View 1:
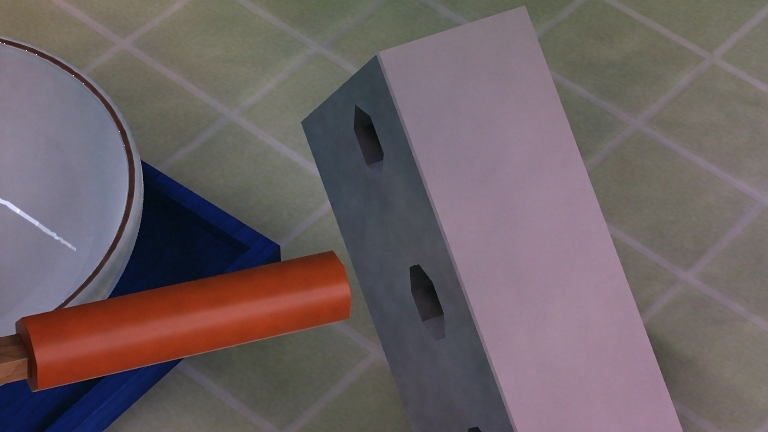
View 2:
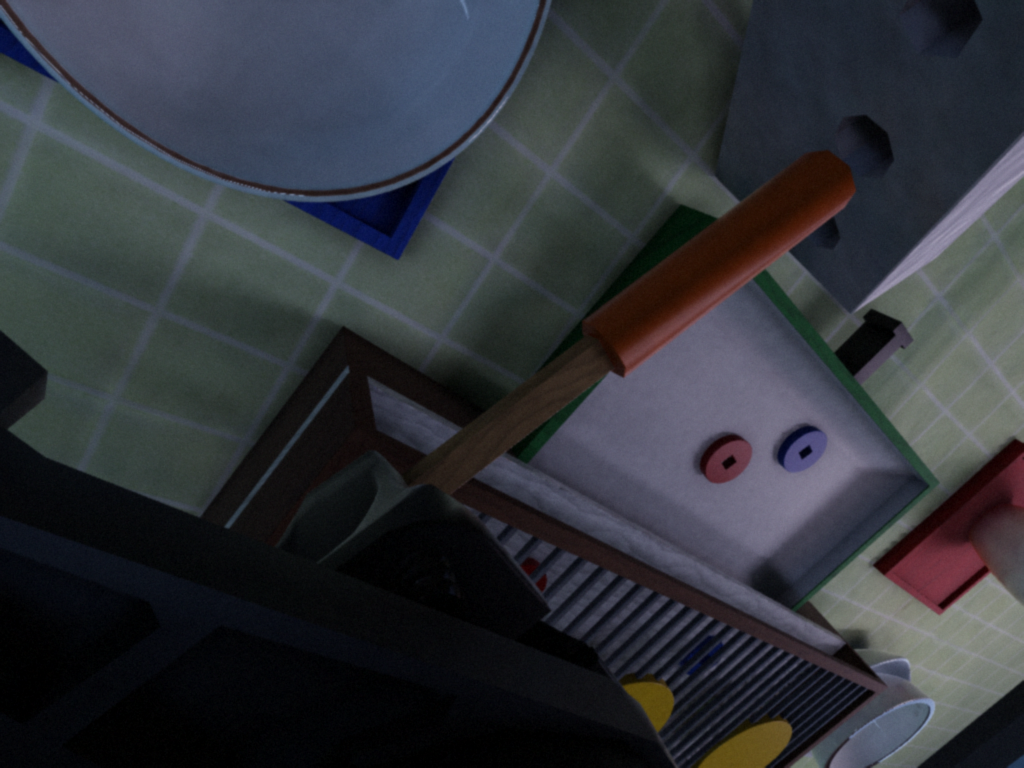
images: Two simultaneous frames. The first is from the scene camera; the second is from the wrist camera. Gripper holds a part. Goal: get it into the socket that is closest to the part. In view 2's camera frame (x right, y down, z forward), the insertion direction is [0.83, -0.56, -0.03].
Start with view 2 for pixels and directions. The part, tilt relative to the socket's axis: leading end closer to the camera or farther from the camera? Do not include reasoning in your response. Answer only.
Farther

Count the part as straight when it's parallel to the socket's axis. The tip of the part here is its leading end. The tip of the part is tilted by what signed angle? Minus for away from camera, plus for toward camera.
-7.6°

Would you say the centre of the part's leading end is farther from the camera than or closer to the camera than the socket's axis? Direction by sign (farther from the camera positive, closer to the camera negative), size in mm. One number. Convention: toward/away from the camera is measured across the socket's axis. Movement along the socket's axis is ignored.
-11.5

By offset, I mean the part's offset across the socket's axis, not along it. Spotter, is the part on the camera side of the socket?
Yes
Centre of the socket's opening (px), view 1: (427, 302)
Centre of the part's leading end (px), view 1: (337, 285)
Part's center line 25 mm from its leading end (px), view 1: (236, 308)
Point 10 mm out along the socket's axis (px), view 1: (388, 316)
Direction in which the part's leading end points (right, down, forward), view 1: [0.91, -0.19, 0.37]
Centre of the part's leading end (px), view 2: (826, 179)
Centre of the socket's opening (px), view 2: (862, 147)
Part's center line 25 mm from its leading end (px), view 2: (753, 235)
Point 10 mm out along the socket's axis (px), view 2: (832, 168)
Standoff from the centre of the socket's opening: 20.6 mm
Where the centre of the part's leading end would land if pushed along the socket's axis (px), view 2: (893, 133)
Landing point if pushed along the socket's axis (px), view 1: (418, 257)

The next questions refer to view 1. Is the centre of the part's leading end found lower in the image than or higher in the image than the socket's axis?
Higher

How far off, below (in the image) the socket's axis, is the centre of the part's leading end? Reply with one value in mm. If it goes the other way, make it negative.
-10.5
